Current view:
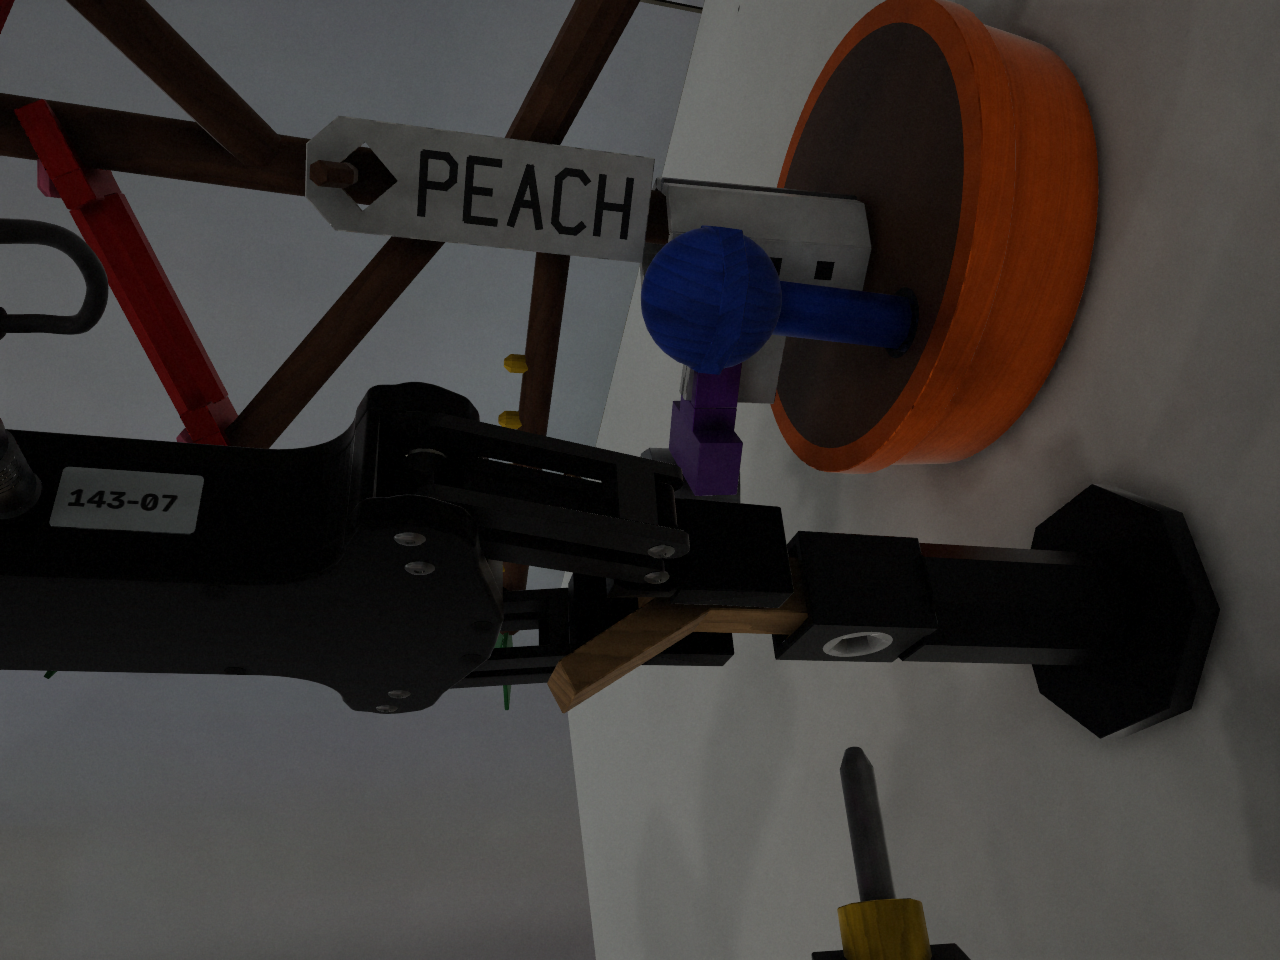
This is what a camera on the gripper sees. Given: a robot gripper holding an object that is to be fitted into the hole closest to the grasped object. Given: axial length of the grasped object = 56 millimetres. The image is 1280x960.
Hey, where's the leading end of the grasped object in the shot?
(853,748)
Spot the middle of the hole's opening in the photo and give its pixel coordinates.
(857,644)
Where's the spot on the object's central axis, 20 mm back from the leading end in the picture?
(871,856)
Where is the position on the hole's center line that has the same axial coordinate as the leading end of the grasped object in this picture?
(875,741)
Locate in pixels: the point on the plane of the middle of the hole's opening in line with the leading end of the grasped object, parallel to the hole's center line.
(836,652)
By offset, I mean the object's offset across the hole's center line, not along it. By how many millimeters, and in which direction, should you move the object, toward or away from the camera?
2.9 mm toward the camera
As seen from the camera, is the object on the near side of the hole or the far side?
far
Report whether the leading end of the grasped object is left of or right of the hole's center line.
left
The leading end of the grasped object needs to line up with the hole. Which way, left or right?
right
